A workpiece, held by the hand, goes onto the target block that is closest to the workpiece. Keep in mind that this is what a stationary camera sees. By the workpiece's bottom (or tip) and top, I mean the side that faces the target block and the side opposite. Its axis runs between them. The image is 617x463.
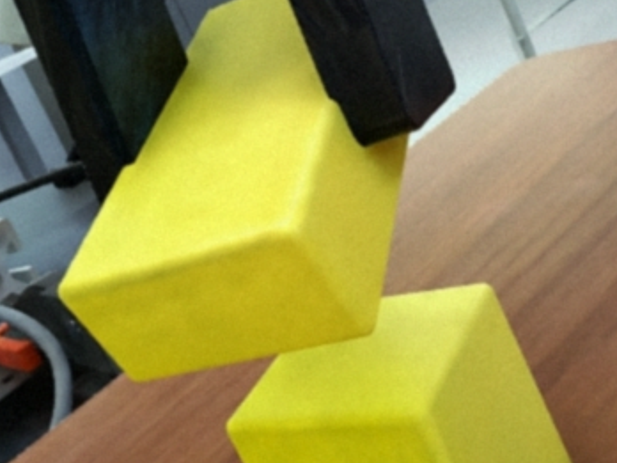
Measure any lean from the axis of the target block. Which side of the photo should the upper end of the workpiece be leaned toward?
The right.
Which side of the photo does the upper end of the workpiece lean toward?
The left.
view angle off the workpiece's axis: 61 deg
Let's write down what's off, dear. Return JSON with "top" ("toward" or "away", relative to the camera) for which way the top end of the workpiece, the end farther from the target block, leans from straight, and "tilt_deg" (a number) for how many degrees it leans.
{"top": "toward", "tilt_deg": 13}
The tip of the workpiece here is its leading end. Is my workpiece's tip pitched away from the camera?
Yes.
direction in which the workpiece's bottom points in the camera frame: [0.52, 0.77, 0.37]
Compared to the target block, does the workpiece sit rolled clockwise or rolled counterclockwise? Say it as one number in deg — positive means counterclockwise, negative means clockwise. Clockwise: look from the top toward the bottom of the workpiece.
9
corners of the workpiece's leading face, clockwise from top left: (256, 85), (433, 19), (378, 340), (132, 389)
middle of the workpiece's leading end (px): (302, 180)
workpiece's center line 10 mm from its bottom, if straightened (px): (268, 107)
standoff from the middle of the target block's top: 24.0 mm
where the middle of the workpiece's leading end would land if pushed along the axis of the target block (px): (380, 346)
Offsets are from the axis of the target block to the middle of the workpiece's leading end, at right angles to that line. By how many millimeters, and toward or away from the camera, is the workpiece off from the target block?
1.6 mm toward the camera.
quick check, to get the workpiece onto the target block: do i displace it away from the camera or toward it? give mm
away from the camera, 1.6 mm
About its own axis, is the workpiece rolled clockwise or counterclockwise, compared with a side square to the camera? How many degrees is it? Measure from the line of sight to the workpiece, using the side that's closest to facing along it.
clockwise, 29 deg
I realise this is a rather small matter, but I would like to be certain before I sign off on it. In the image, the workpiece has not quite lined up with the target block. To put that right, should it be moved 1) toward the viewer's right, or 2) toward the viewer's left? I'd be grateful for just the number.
2
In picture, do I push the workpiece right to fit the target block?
No
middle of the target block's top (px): (357, 350)
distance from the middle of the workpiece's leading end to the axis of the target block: 3.3 mm
